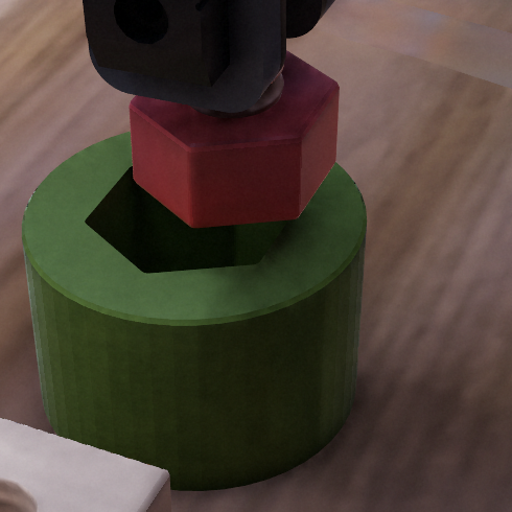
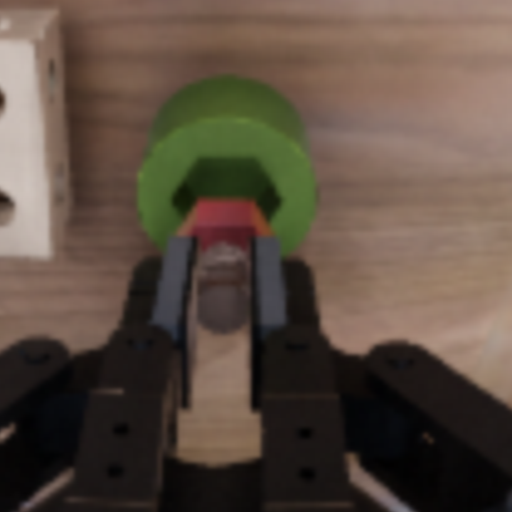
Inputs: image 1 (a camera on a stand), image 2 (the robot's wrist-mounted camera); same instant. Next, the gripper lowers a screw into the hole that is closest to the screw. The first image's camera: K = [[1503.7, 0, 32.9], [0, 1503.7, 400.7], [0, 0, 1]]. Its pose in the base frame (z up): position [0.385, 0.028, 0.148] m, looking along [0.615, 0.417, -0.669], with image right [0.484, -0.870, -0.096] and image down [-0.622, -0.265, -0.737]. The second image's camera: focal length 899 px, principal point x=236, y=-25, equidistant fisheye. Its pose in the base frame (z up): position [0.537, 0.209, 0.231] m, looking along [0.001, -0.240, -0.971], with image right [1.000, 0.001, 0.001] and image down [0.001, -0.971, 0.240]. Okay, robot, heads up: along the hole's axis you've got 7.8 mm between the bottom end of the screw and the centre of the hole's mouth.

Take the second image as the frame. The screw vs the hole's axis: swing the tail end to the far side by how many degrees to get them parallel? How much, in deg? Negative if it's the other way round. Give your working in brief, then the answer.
If it were straight, the screw would be seen about 31° from end-on
It's seen about 31° from end-on
Its tail end leans 31 - 31 = 0°
So: 0
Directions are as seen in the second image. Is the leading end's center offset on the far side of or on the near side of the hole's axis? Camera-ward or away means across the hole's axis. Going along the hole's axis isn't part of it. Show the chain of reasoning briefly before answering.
The second image: leading end at x=225, y=238, hole at x=226, y=201
The first image: leading end at x=234, y=174, hole at x=191, y=212
Let g be the gap along the axis, d the offset away from the second image's camera, and s the offset to the right in the second image
s ≈ -0.1 mm
In the second image it looks 9.3 mm out along the axis: 0.47 g + 0.88 d = 9.3
In the first image it looks 4.7 mm out along the axis: 0.82 g - 0.26 d + 0.52 s = 4.7
Solving: g = 7.8 mm, d = 6.4 mm
So: far side
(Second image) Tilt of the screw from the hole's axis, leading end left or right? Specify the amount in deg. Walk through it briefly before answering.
Leading end at x=225, y=238
30 mm back along its center line: x=222, y=307
If it were straight, that would be at x=224, y=307
The difference has a component of 1.5 px left
At about 4.6 px/mm, that's 1.5 / 4.6 = 0.3 mm
Its tail end leans asin(0.3 / 30) = 1° that way, so its leading end points right
So: right, 1°
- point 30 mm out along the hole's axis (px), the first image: x=185, y=8
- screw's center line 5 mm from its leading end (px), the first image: x=234, y=141
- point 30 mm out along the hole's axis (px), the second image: x=225, y=264
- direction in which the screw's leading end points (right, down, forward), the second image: [0.01, -0.25, 0.97]
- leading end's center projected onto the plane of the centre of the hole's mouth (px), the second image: x=226, y=223
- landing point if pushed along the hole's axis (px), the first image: x=234, y=223
